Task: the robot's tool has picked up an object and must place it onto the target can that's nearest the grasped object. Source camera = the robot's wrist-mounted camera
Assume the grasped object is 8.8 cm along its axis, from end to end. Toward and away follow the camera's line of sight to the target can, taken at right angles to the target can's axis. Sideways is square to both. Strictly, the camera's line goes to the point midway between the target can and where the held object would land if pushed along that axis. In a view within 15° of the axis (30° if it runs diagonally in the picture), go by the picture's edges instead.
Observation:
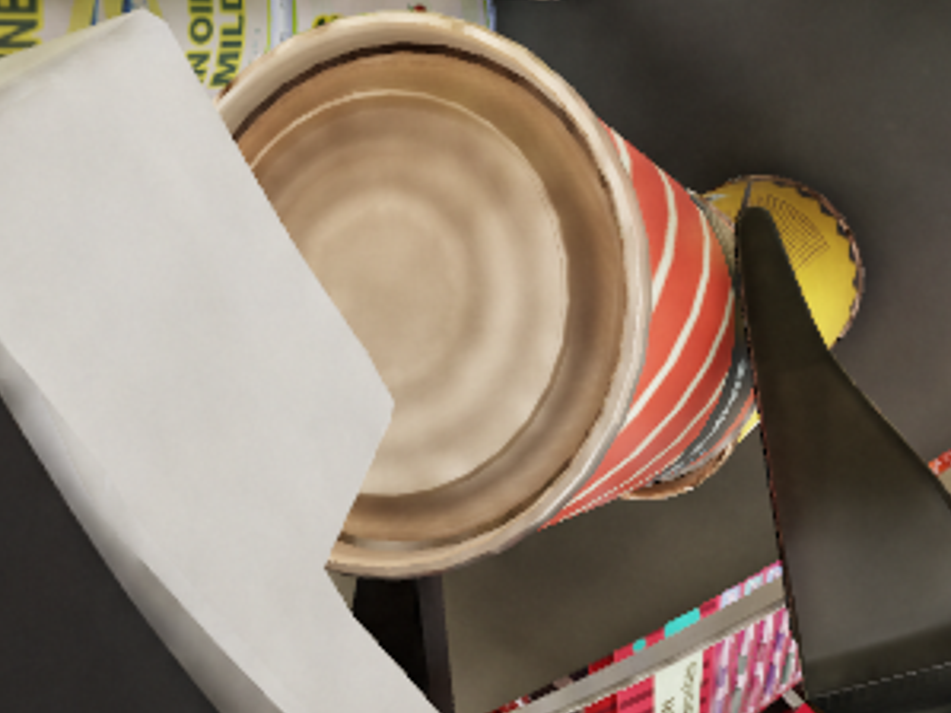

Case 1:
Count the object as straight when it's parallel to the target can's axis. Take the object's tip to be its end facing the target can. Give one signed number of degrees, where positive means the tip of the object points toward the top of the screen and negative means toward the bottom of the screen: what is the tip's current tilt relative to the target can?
-9
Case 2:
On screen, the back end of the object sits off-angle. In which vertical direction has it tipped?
Up
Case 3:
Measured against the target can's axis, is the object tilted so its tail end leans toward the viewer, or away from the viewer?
toward
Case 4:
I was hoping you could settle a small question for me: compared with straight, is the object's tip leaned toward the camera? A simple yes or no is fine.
No
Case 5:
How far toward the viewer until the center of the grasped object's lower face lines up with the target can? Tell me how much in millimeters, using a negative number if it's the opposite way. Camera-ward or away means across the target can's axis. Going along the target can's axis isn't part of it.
-18.9
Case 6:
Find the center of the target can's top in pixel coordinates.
(613, 376)
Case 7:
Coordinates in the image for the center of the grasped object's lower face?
(619, 331)
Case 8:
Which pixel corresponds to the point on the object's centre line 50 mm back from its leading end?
(509, 314)
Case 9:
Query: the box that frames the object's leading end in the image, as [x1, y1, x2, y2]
[472, 177, 777, 486]
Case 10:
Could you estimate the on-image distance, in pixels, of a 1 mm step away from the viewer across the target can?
4.3
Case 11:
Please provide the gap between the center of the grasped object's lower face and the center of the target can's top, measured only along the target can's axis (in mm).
19.1 mm
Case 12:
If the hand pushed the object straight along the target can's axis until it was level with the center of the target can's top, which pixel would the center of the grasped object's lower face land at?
(667, 302)
